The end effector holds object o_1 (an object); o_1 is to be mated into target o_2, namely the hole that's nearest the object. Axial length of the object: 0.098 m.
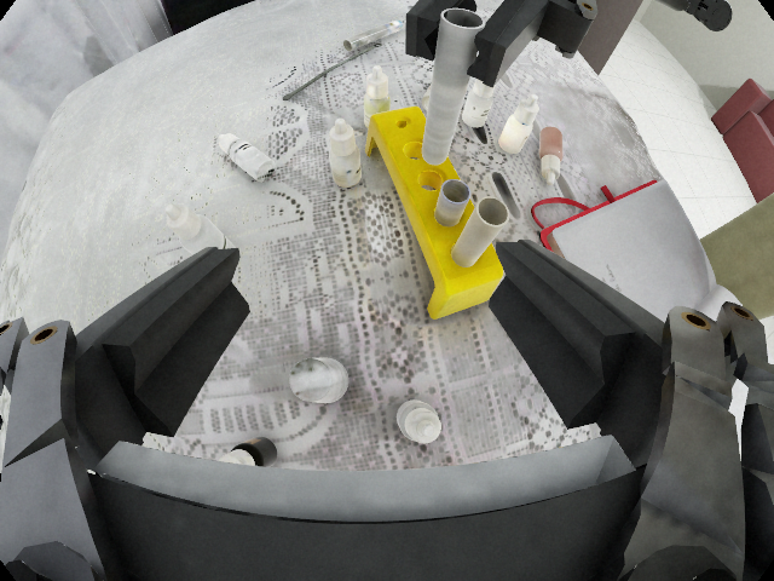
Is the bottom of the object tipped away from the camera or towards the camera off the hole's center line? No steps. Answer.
Away

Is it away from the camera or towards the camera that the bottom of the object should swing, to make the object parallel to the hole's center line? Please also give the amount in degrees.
Towards, 4°

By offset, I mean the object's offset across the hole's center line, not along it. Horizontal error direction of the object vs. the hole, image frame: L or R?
L

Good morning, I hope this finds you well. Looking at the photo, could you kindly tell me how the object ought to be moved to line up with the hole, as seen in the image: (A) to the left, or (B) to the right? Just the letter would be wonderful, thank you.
B

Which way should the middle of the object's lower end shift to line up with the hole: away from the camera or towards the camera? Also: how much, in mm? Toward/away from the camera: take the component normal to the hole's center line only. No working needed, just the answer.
Towards, 3.0 mm

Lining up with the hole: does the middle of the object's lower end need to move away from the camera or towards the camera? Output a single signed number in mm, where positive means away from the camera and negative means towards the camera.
-3.0
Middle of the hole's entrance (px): (430, 180)
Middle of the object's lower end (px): (433, 157)
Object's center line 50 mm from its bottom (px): (446, 100)
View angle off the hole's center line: 37°
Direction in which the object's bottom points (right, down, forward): [0.00, 0.21, 0.98]
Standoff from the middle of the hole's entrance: 19.7 mm
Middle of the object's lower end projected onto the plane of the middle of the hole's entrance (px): (429, 176)
